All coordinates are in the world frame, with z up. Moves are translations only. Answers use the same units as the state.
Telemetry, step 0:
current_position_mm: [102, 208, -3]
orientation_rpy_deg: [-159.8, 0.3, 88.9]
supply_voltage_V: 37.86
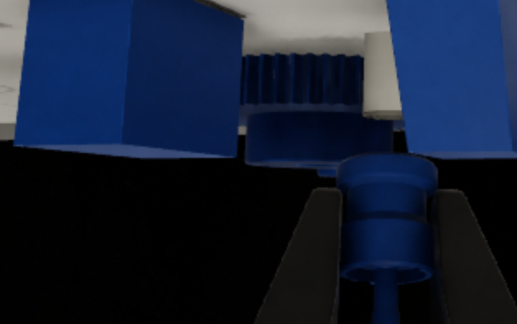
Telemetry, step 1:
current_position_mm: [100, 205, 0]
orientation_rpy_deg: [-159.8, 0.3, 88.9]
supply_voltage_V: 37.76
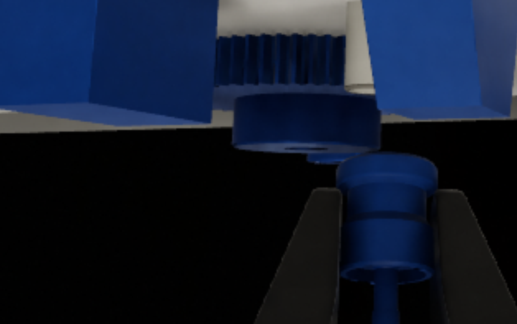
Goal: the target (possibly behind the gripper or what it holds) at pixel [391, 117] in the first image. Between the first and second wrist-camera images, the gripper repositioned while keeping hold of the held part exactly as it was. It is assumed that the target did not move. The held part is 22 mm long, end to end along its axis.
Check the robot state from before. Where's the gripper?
[100, 205, 0]

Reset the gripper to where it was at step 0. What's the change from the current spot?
[2, 3, -3]
